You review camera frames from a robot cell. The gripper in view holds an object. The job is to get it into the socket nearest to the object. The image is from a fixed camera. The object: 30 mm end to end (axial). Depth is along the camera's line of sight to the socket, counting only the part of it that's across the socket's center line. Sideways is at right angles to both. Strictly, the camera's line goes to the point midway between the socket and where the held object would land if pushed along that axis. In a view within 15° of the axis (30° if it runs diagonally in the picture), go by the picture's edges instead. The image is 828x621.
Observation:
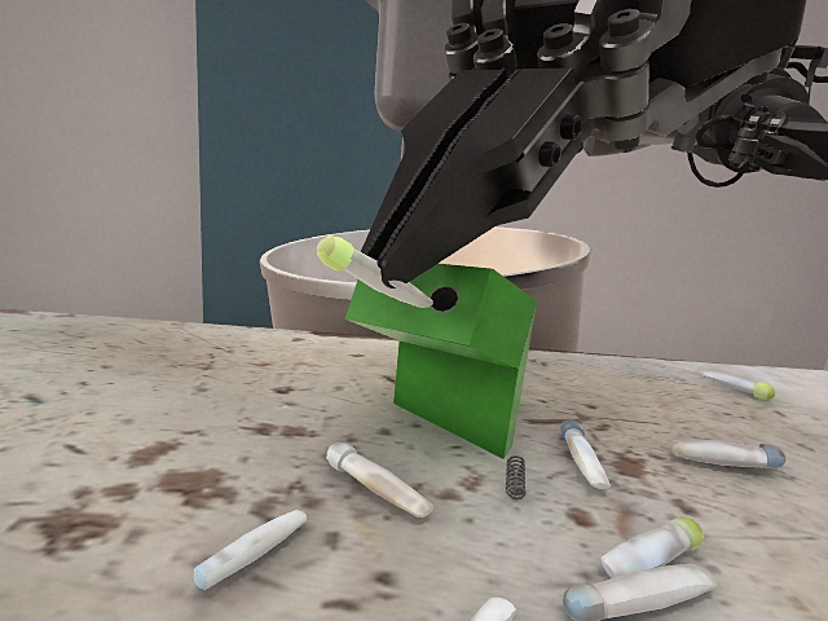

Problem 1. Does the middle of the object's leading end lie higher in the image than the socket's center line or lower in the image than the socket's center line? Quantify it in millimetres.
lower, 2.9 mm

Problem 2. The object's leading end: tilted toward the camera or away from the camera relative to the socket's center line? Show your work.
If it were straight, the object would be seen about 40° from end-on
It's seen about 45° from end-on
Its back end leans 45 - 40 = 5° away from the camera, so its leading end points toward the camera
=> toward

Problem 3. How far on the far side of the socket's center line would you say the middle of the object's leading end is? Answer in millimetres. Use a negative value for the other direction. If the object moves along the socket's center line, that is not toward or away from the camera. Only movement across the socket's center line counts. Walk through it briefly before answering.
Leading end at [425, 303], socket at [443, 299]
Gap along the axis ≈ 3.7 mm
Pushed straight in, it lands at [434, 308]
Its miss has a component of 3.0 px away from the camera
Scale that way ≈ 3.45 px/mm
Offset = 3.0 / 3.45 = 0.9 mm
=> 0.9

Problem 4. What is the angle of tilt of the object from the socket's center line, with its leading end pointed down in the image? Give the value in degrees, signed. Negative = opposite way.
2
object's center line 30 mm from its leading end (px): [322, 244]
